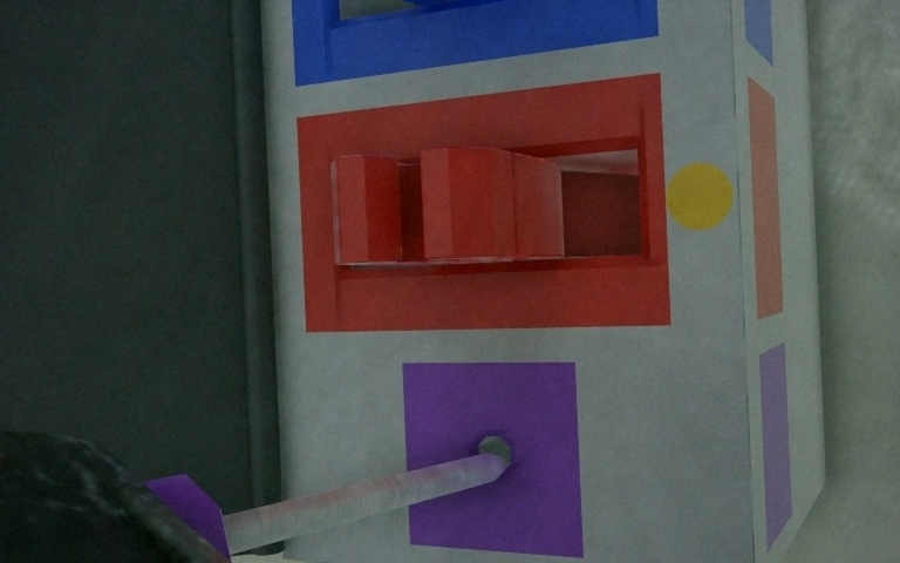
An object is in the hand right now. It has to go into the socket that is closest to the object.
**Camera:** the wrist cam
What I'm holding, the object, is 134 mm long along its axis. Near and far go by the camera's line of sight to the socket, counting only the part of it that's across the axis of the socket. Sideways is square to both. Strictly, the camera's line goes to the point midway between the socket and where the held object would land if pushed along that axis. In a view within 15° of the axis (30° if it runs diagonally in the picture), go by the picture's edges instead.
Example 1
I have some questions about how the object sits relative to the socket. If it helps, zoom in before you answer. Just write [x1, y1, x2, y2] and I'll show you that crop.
[420, 370, 610, 560]
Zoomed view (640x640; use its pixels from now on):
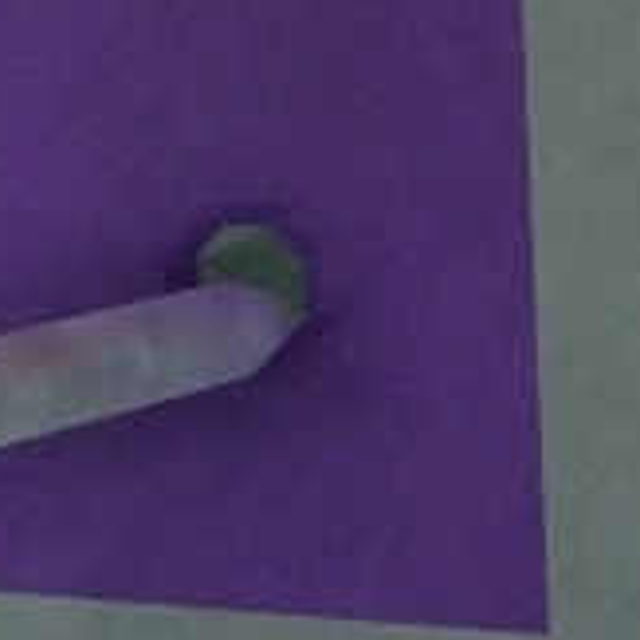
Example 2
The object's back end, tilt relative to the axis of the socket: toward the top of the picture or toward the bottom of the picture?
up
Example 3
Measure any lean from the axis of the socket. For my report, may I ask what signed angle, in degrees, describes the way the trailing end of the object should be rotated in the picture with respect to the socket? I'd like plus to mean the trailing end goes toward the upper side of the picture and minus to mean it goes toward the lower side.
-6°
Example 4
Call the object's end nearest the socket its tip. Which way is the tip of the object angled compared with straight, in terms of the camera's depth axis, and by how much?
Toward the camera, 10°
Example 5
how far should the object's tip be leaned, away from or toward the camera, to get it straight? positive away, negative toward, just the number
+10°
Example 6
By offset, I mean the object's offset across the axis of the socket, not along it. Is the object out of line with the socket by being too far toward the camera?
Yes
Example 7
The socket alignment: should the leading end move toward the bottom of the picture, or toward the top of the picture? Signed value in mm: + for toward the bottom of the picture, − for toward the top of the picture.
-2.0
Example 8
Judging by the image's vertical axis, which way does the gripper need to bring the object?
Up
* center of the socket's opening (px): [234, 295]
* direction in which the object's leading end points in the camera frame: [0.60, -0.01, 0.80]
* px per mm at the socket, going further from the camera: 16.8
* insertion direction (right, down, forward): [0.43, -0.02, 0.90]
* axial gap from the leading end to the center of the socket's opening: 1.5 mm
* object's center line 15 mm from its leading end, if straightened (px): [155, 373]
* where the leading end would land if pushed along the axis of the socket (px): [285, 314]
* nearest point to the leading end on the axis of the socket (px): [223, 300]
